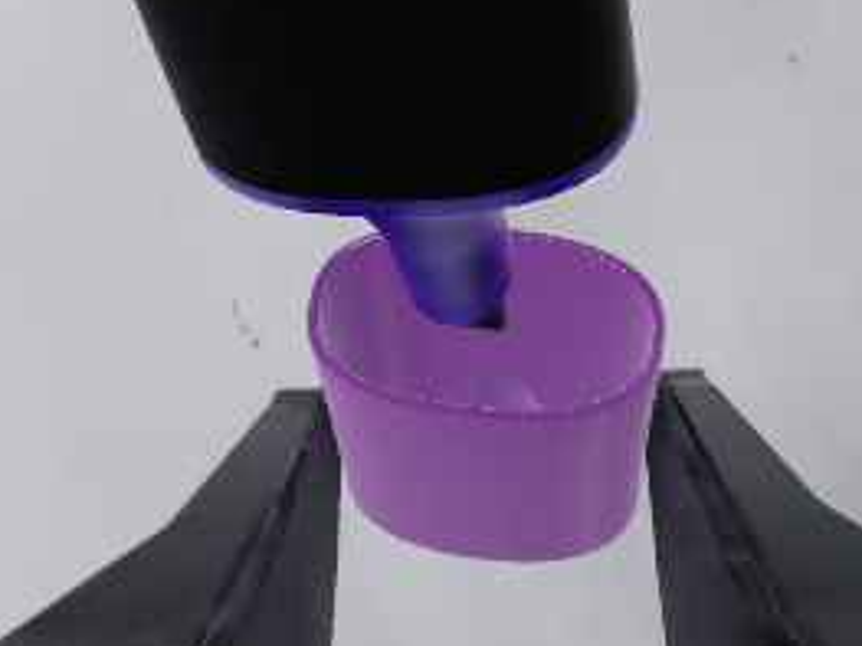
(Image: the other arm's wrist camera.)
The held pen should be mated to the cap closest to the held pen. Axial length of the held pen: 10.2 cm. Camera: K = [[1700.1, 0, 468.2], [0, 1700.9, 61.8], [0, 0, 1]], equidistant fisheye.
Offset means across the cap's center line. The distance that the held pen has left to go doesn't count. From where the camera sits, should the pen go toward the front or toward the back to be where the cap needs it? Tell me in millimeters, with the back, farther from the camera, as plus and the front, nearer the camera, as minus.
+1.8 mm
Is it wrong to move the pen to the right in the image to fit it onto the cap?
No
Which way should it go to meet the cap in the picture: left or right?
Right
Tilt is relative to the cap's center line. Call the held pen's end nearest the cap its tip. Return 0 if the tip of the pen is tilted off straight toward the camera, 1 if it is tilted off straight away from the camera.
0
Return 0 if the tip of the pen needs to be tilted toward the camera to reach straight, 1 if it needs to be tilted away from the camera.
1
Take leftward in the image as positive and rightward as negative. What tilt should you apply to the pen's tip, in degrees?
6.3°
